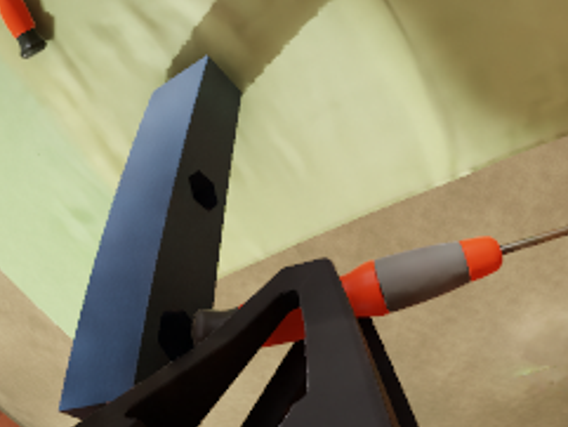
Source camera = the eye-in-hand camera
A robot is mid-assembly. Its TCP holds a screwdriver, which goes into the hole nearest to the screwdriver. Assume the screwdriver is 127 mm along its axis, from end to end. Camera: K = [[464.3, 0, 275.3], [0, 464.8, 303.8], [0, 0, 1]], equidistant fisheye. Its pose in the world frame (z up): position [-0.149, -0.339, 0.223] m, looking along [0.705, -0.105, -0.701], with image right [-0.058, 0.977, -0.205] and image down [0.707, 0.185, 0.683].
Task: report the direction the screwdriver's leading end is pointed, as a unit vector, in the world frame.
[0.46, -0.87, 0.16]
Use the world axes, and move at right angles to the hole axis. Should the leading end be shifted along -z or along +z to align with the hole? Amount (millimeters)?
-z, 1.4 mm
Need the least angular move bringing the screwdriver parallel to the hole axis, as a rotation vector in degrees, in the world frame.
[8, 5, 7]
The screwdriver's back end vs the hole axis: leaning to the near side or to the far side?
Far side
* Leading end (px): (202, 339)
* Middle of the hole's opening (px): (180, 337)
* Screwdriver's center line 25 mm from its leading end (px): (281, 316)
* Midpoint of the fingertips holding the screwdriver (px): (324, 287)
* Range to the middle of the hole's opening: 14.0 cm
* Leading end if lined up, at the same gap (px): (199, 332)
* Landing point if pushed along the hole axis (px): (182, 345)
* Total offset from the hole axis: 2.3 mm
